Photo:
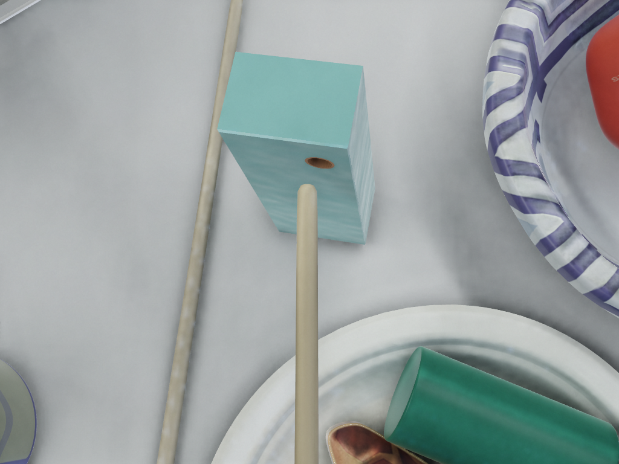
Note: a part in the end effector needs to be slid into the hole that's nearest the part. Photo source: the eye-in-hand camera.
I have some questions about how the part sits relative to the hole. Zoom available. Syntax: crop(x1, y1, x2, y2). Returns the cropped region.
crop(230, 140, 420, 330)
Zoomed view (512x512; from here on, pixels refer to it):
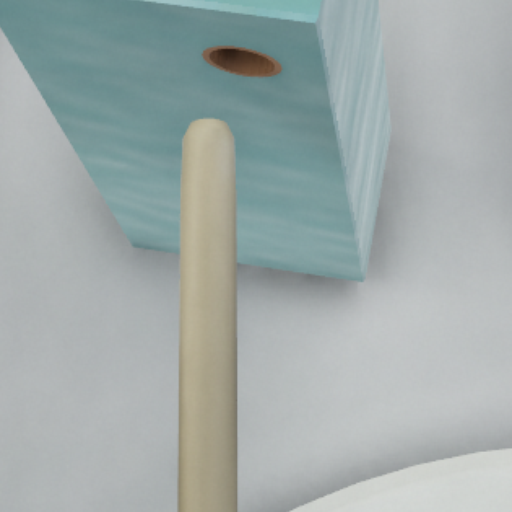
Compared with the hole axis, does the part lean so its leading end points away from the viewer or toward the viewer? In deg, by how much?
5° away
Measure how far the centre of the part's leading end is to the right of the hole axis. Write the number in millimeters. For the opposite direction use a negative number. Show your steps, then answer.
Leading end at (208, 125), hole at (241, 61)
Gap along the axis ≈ 7.3 mm
Pushed straight in, it lands at (224, 47)
Its miss has a component of 20.2 px to the left
Scale that way ≈ 11.41 px/mm
Offset = 20.2 / 11.41 = 1.8 mm
=> -1.8
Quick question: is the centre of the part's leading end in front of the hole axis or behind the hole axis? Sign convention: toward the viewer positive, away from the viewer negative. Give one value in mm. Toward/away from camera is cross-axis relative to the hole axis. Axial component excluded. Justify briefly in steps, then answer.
Leading end at (208, 125), hole at (241, 61)
Gap along the axis ≈ 7.3 mm
Pushed straight in, it lands at (224, 47)
Its miss has a component of 10.7 px toward the viewer
Scale that way ≈ 3.91 px/mm
Offset = 10.7 / 3.91 = 2.7 mm
=> 2.7
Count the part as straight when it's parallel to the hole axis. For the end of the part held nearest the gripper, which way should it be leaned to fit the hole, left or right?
left
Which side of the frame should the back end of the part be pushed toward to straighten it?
Left
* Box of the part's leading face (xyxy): [182, 115, 234, 135]
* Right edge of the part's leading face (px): (234, 126)
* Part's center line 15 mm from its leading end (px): (208, 293)
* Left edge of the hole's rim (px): (208, 55)
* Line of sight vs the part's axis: 68°
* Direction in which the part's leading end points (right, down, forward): [0.00, -0.95, 0.32]
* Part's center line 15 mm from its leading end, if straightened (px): (175, 293)
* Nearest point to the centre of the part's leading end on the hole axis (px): (226, 139)
